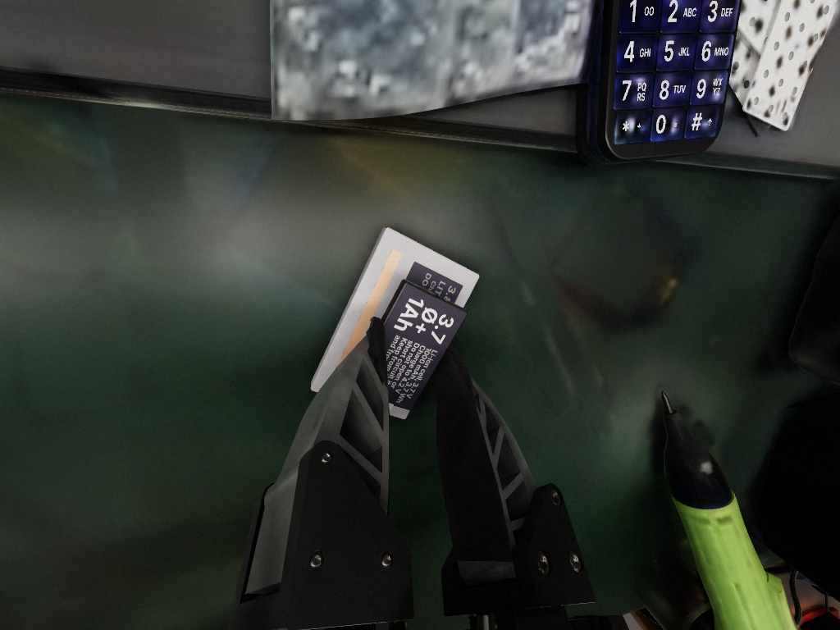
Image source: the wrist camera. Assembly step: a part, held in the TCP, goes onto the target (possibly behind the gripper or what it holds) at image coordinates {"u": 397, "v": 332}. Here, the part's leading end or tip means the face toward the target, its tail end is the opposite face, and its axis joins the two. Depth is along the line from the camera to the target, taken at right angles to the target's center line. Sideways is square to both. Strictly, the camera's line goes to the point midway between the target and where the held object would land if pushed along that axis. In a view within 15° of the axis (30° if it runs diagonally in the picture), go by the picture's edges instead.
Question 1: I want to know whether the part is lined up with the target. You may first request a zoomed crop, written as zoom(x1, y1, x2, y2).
zoom(180, 110, 570, 500)
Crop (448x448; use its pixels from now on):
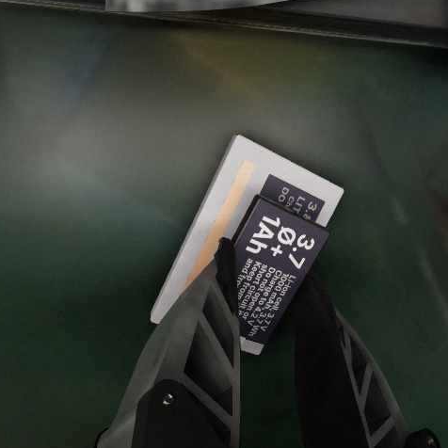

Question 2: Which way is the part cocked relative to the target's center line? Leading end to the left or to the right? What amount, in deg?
left, 1°

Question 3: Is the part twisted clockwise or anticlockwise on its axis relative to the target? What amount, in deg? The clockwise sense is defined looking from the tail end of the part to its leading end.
clockwise, 1°

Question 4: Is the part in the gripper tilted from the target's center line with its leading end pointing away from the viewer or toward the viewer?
toward

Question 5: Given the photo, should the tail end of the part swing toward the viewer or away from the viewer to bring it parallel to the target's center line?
toward
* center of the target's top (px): [249, 254]
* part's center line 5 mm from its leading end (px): [263, 277]
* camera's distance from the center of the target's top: 16.4 cm
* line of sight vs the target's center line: 22°
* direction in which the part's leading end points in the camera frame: [-0.33, -0.35, 0.88]
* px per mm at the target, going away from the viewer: 2.2
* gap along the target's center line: 19 mm
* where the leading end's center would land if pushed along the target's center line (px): [249, 255]
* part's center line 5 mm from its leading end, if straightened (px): [262, 276]
